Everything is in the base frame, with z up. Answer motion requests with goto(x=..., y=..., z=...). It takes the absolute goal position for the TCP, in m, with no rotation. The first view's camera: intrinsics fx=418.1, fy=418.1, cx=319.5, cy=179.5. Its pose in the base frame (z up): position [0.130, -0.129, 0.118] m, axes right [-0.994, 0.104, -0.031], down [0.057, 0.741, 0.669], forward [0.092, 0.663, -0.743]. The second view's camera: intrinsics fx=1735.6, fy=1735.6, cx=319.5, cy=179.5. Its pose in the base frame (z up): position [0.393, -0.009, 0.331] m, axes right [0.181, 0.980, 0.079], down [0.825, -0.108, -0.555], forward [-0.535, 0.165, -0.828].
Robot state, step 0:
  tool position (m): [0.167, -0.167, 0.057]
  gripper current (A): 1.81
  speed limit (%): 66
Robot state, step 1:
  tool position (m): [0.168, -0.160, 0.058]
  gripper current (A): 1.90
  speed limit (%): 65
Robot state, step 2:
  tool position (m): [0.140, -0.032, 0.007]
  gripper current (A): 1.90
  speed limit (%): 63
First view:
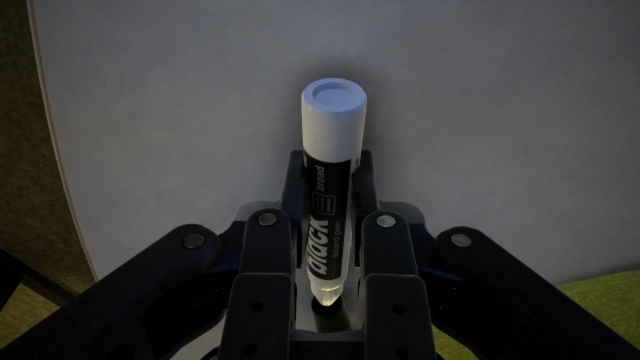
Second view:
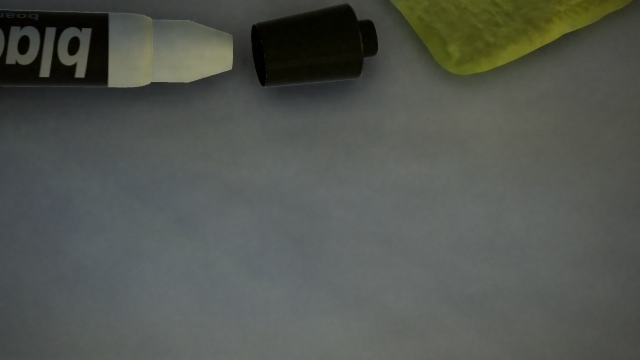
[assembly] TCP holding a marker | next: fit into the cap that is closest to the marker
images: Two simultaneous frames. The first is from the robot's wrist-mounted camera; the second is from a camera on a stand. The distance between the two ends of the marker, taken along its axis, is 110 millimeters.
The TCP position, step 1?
[0.168, -0.160, 0.058]

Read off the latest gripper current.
1.90 A

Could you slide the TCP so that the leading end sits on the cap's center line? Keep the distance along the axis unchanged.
goto(x=0.141, y=-0.032, z=0.005)
